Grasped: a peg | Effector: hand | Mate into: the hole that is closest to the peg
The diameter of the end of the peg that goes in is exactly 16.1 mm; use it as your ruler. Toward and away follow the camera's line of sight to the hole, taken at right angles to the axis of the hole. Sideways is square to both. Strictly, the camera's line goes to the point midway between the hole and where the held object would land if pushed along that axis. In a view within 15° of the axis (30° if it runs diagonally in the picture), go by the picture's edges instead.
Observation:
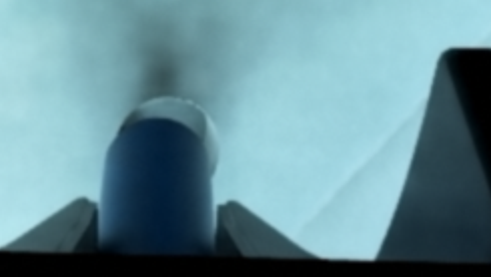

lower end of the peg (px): (157, 168)
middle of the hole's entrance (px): (166, 151)
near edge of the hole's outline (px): (148, 101)
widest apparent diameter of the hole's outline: 108 px
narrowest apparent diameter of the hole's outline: 103 px
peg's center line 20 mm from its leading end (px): (156, 230)
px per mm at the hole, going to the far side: 6.3
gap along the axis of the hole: 1.11 cm
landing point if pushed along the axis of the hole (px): (149, 146)

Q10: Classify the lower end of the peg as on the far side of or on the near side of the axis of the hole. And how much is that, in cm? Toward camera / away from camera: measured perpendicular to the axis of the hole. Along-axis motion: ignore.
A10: near side, 0.17 cm

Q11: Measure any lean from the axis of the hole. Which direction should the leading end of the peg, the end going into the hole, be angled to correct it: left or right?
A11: left

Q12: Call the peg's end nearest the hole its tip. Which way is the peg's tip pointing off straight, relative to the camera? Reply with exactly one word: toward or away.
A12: toward
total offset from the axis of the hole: 0.29 cm
